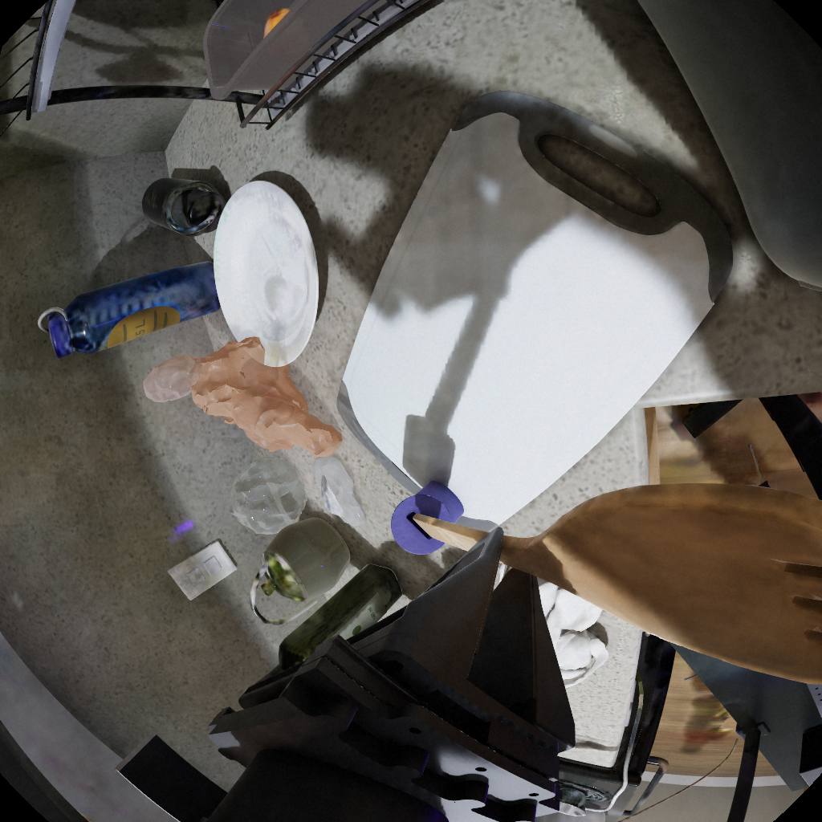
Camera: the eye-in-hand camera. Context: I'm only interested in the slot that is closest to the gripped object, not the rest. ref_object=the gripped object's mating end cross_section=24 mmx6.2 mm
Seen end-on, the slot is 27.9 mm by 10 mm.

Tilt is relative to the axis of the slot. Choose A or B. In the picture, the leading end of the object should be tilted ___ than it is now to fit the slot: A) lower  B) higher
A

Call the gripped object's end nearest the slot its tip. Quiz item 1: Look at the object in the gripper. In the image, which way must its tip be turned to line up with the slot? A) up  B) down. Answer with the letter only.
B

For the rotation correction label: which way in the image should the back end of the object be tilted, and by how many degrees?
Left, 10°

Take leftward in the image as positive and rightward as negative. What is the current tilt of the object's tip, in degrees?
10°

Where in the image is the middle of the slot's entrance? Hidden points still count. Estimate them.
(421, 524)

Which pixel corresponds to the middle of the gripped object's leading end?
(423, 525)

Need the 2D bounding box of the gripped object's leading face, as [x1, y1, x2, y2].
[412, 513, 435, 536]

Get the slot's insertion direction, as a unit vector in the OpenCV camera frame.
[0.00, 0.31, 0.95]

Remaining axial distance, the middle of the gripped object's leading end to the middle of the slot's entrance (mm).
Hard to tell when looking along the axis: roughly 0 to 10 mm. A side view would help.

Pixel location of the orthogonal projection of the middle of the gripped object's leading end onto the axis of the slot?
(421, 524)

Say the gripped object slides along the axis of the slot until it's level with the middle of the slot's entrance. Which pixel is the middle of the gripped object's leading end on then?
(423, 525)

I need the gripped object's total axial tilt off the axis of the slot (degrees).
11
